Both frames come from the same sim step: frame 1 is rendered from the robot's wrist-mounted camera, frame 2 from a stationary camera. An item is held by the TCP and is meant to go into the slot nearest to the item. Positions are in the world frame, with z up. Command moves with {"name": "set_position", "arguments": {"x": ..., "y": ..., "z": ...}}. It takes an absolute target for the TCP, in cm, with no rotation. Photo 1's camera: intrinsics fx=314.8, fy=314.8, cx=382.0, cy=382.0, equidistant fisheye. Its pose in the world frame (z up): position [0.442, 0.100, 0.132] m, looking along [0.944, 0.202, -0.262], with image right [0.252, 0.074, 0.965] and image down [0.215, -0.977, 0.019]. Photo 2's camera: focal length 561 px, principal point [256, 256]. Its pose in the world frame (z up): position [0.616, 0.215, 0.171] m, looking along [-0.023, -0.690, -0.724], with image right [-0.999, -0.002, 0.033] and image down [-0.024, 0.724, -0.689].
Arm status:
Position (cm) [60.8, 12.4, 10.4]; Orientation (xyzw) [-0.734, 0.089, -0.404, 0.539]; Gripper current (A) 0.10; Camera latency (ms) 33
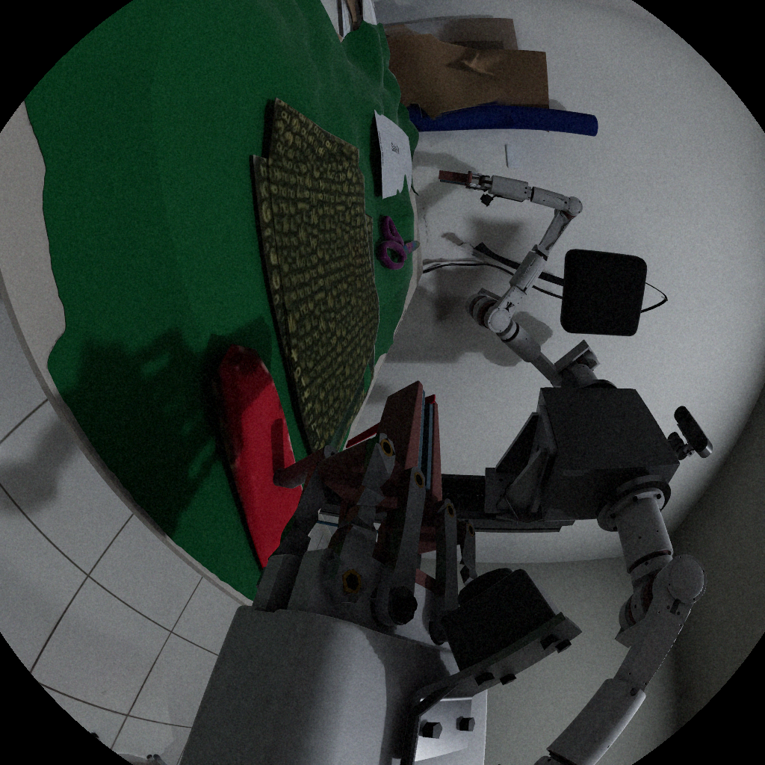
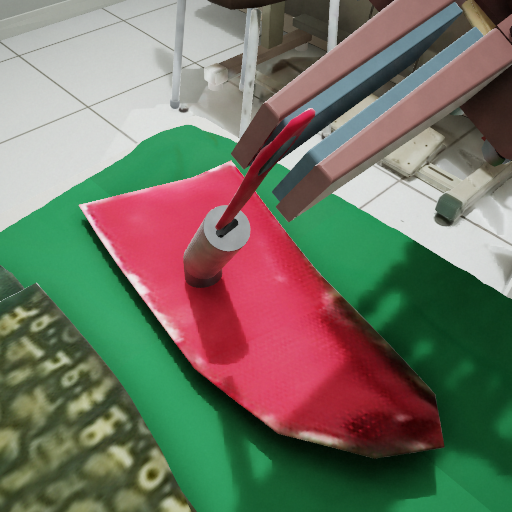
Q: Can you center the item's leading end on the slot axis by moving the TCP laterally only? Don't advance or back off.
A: {"name": "set_position", "arguments": {"x": 60.5, "y": 12.1, "z": 10.4}}
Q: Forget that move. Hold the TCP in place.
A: {"name": "set_position", "arguments": {"x": 60.8, "y": 12.4, "z": 10.4}}
